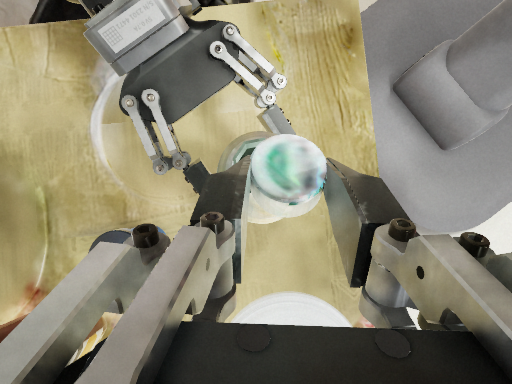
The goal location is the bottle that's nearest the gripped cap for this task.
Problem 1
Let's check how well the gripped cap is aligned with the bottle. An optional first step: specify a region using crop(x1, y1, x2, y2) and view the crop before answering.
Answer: crop(170, 100, 360, 290)
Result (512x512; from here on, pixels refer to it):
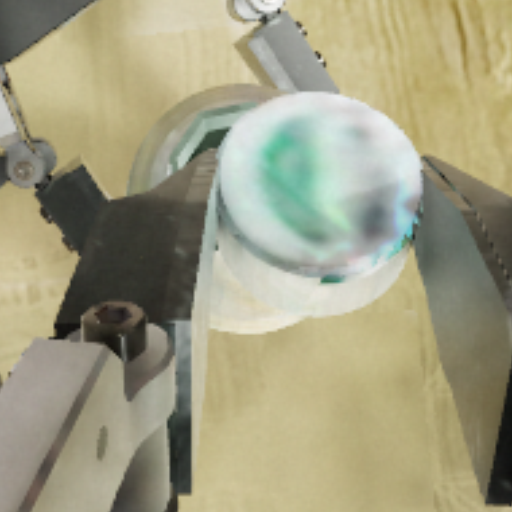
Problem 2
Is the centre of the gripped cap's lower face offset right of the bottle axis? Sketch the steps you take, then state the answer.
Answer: Bottom at (312, 226), bottle at (239, 170)
Gap along the axis ≈ 18.5 mm
Pushed straight on, it lands at (304, 235)
Its miss has a component of 65.4 px right
Scale that way ≈ 5.7 px/mm
Offset = 65.4 / 5.7 = 11.5 mm
Final answer: Yes
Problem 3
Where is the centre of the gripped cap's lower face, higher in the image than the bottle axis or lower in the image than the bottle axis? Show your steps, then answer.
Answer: Bottom at (312, 226), bottle at (239, 170)
Gap along the axis ≈ 18.5 mm
Pushed straight on, it lands at (304, 235)
Its miss has a component of 64.6 px down in the image
Scale that way ≈ 5.67 px/mm
Offset = 64.6 / 5.67 = 11.4 mm
Final answer: Lower
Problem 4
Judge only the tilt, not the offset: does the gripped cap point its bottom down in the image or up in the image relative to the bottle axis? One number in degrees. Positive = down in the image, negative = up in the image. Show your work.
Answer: Bottom at (312, 226)
10 mm back along its center line: (317, 193)
If it were straight, that would be at (316, 220)
The difference has a component of 27.9 px up in the image
At about 6.95 px/mm, that's 27.9 / 6.95 = 4.0 mm
Its top leans asin(4.0 / 10) = 24° that way, so its bottom points down in the image
Final answer: 24
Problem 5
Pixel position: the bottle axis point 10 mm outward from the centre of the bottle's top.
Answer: (238, 161)
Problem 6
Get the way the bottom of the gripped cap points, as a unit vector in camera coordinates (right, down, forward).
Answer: [0.00, 0.46, 0.89]
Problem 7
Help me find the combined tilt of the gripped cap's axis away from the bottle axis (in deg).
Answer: 24°
